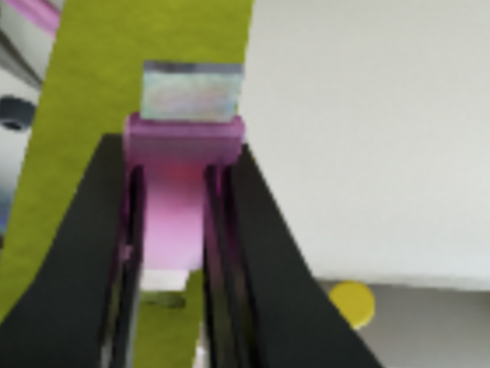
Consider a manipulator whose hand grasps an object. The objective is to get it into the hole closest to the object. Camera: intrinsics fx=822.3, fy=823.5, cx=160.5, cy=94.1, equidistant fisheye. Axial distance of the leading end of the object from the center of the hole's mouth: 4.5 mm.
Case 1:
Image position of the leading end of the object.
[159, 286]
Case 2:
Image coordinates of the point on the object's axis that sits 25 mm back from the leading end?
[164, 259]
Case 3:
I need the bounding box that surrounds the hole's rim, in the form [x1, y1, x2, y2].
[129, 285, 186, 309]
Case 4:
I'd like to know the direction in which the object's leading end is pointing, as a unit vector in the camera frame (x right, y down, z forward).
[-0.04, 0.44, 0.90]
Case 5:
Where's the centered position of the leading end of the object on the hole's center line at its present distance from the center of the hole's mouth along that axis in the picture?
[159, 294]
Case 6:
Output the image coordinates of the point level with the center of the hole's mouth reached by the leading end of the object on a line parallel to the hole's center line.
[158, 289]
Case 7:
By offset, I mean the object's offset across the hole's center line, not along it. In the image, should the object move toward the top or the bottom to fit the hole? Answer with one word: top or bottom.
bottom
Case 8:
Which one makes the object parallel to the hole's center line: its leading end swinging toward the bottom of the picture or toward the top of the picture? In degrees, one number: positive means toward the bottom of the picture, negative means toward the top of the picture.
-3
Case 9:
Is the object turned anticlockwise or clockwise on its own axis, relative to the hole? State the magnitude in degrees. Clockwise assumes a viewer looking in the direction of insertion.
9° anticlockwise
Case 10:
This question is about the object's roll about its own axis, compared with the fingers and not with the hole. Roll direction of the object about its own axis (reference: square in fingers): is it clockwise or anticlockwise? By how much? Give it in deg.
1° anticlockwise
